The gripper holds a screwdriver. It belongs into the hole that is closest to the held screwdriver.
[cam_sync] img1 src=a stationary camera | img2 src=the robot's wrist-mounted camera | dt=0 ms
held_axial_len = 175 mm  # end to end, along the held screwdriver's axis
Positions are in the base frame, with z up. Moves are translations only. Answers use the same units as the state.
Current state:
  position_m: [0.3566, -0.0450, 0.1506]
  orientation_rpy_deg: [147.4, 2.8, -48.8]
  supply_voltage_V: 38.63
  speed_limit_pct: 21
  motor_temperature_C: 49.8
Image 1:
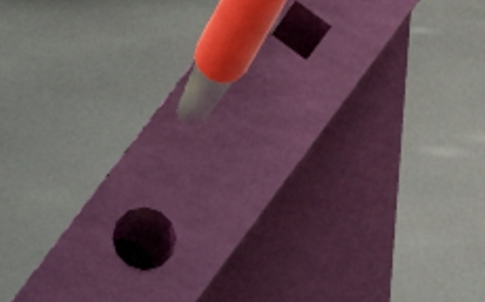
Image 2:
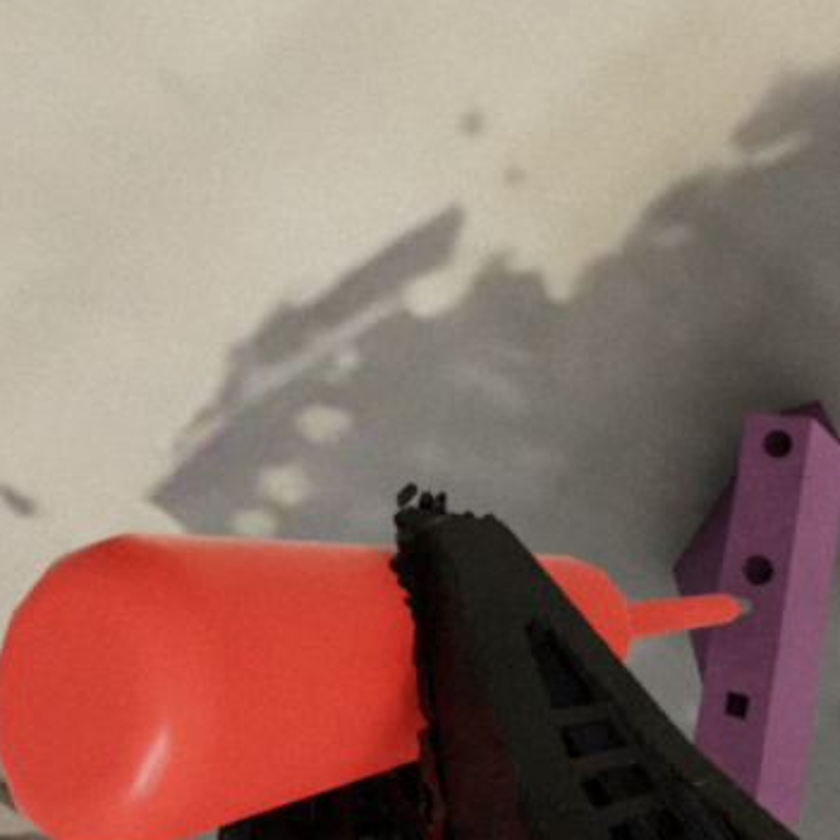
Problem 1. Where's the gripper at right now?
[0.3566, -0.0450, 0.1506]
